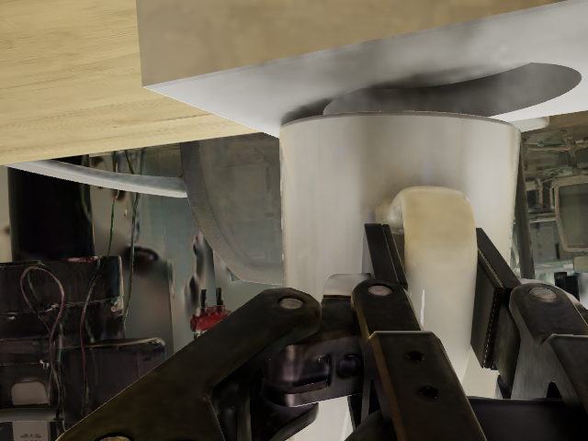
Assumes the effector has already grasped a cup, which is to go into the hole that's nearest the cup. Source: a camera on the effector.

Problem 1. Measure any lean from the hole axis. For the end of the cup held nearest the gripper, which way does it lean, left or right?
left
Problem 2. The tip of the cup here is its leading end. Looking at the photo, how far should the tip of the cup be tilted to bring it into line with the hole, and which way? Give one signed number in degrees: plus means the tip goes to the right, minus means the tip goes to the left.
-6.9°
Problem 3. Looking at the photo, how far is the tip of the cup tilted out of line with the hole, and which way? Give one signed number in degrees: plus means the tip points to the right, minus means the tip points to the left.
6.9°
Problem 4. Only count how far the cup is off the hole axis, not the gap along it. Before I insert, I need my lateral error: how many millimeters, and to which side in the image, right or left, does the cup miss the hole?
18 mm, left
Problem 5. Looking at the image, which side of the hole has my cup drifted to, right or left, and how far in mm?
Left, 18 mm
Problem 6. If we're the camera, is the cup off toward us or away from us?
away from us
